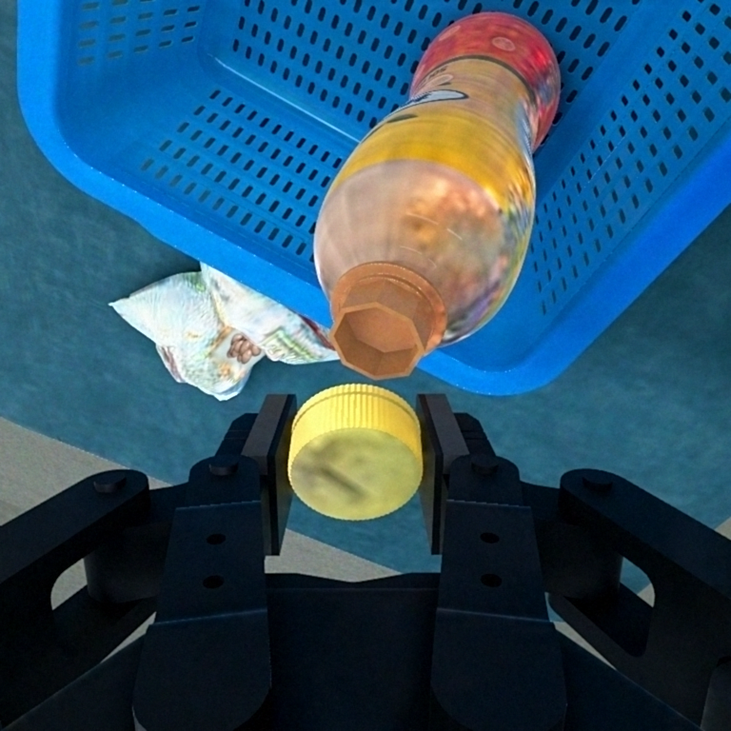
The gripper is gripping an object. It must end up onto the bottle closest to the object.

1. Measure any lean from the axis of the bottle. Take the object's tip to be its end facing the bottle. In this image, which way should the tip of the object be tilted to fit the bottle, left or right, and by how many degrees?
Right, 13.6 degrees

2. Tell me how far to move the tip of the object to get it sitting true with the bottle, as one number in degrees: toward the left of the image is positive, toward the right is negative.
-13.6°

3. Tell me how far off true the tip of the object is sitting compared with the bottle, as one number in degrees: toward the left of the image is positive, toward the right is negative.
13.6°

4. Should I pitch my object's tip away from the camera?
No.

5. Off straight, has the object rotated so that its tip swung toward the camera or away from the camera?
Away from the camera

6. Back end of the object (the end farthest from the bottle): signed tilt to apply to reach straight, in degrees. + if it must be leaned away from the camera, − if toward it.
9.6°

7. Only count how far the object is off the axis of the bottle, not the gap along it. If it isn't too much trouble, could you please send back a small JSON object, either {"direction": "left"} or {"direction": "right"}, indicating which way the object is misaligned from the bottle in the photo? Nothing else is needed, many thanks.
{"direction": "right"}

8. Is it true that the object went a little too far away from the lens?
Yes

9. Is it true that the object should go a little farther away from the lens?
No
